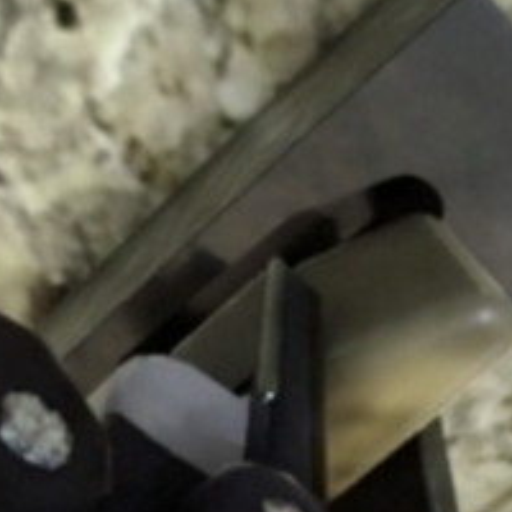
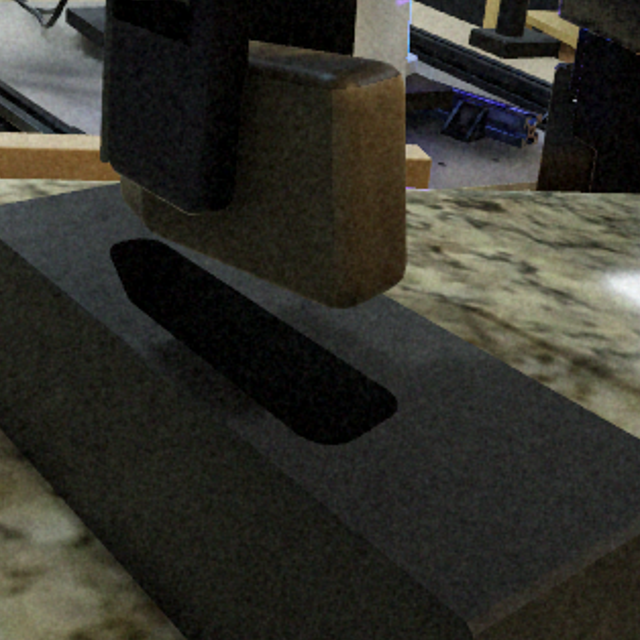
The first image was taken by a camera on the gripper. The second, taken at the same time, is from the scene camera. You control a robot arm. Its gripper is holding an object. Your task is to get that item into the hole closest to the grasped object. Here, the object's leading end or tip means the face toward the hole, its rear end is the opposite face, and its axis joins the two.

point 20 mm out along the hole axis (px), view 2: (233,184)
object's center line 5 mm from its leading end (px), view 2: (231,211)
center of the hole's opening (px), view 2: (221,323)
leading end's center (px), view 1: (272,345)
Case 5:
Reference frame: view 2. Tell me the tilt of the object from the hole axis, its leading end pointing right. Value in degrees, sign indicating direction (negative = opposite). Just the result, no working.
7
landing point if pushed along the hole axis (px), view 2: (225,322)
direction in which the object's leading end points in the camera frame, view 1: [-0.09, -0.33, 0.94]
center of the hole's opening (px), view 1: (268,298)
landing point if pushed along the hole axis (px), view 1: (273,301)
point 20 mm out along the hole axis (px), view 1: (265,384)
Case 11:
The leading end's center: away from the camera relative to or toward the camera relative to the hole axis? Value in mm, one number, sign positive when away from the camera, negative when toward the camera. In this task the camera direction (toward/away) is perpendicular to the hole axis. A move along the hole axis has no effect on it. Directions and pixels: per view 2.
0.6
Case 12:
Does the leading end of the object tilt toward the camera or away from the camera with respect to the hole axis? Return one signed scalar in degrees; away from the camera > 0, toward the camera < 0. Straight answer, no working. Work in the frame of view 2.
-6
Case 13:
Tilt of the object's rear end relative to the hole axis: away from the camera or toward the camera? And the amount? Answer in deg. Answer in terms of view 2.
away, 6°
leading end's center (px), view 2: (232,247)
